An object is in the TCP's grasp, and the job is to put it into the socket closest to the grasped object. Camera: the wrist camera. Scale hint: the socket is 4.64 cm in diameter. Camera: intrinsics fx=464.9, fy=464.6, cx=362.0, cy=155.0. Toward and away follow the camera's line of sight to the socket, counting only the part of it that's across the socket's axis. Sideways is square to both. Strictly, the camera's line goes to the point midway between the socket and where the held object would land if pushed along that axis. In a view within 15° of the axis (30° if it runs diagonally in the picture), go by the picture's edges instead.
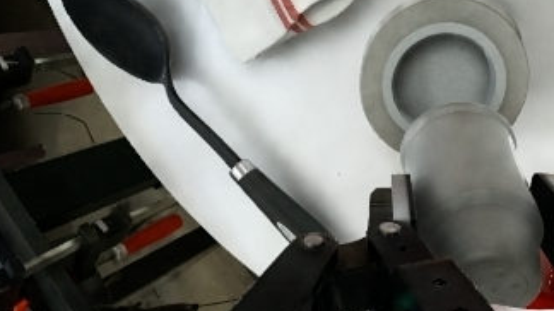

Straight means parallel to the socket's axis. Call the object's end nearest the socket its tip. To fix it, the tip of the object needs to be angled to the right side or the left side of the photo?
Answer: It needs to be angled to the left side.
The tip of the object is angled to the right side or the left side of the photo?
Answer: It is angled to the right side.
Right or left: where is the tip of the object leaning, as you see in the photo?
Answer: right
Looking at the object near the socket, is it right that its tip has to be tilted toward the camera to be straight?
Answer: No
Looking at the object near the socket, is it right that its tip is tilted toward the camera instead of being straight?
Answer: Yes
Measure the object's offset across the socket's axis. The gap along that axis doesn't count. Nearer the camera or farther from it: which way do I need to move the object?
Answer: Nearer the camera.
